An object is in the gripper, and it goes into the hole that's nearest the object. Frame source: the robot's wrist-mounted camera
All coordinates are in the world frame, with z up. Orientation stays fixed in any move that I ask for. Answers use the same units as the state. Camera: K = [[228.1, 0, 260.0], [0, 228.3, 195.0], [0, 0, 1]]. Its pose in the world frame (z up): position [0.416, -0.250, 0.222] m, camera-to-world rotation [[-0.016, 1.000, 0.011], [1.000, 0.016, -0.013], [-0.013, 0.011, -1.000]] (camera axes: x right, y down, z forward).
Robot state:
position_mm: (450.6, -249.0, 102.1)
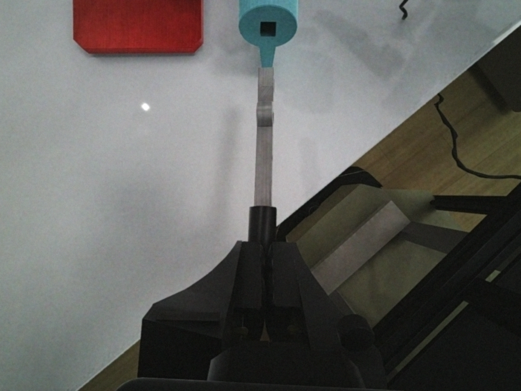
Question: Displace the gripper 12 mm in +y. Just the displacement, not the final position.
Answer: (0.0, 12.0, 0.0)
